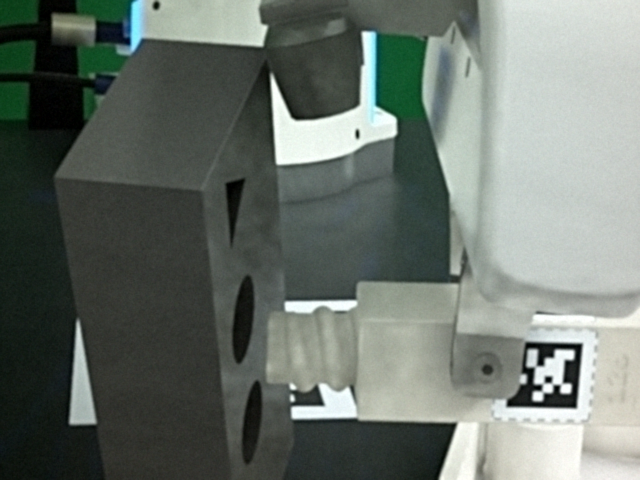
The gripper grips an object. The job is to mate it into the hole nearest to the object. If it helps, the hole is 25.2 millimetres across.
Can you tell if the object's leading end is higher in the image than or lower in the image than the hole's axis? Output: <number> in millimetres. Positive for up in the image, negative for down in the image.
-7
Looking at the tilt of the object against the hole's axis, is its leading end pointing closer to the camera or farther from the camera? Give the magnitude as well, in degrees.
Closer, 11°
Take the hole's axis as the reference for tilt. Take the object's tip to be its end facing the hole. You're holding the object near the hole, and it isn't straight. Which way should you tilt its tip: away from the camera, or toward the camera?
away
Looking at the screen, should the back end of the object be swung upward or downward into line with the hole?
downward
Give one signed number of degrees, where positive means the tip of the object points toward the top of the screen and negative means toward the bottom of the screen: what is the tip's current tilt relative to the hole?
-5
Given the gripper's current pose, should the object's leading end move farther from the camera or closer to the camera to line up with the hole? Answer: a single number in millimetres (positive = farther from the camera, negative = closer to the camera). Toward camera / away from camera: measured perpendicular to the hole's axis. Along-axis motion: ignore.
-4
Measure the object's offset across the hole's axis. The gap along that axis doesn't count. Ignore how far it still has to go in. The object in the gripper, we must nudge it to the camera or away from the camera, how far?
To the camera, 4 mm.
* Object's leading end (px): (267,347)
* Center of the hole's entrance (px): (243,319)
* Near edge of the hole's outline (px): (233,317)
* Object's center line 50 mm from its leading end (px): (445,351)
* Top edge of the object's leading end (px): (268,311)
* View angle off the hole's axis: 77°
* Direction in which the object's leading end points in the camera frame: [-1.00, -0.03, -0.02]
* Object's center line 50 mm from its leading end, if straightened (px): (445,366)
